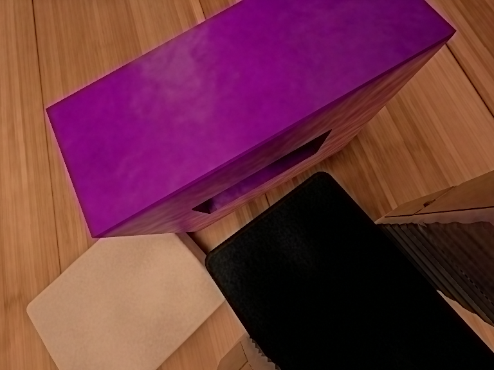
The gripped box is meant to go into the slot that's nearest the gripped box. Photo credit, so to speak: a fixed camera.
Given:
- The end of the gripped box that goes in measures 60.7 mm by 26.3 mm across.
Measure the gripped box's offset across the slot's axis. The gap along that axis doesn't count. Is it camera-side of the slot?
No.
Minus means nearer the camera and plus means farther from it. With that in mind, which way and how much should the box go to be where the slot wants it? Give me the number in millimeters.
-3.6 mm
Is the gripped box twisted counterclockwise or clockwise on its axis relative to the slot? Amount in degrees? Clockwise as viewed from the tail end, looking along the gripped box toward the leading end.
clockwise, 6°
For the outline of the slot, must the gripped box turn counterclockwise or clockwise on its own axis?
counterclockwise
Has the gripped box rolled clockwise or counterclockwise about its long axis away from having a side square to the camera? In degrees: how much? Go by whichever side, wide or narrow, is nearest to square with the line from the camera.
clockwise, 7°
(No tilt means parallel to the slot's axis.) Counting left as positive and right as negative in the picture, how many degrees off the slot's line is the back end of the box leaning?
-8°
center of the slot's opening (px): (262, 177)
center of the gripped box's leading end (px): (262, 214)
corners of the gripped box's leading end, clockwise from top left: (201, 257), (320, 167), (304, 184), (213, 253)
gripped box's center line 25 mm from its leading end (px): (299, 262)
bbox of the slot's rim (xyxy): [190, 127, 333, 214]
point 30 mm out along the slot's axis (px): (300, 238)
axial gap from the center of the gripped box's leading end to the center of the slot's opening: 13.7 mm
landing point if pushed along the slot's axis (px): (247, 188)
